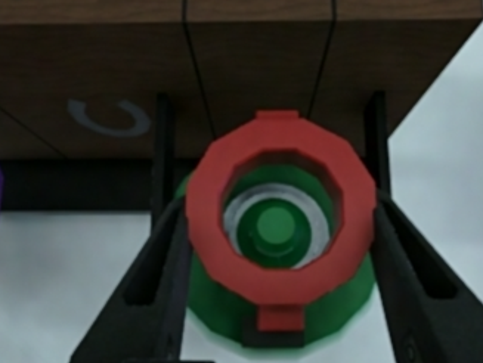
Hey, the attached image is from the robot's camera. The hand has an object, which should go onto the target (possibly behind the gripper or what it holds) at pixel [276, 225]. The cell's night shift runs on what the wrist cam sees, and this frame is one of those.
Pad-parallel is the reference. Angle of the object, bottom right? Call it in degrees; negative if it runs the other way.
-1

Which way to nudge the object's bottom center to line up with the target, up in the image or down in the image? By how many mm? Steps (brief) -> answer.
Bottom at (278, 217), target at (276, 225)
Gap along the axis ≈ 3.4 mm
Pushed straight on, it lands at (277, 219)
Its miss has a component of 5.5 px up in the image
Scale that way ≈ 2.6 px/mm
Offset = 5.5 / 2.6 = 2.1 mm
Final answer: Down, 2.1 mm
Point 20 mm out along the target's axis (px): (279, 211)
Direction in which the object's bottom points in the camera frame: [0.02, 0.14, 0.99]
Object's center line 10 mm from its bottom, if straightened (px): (279, 210)
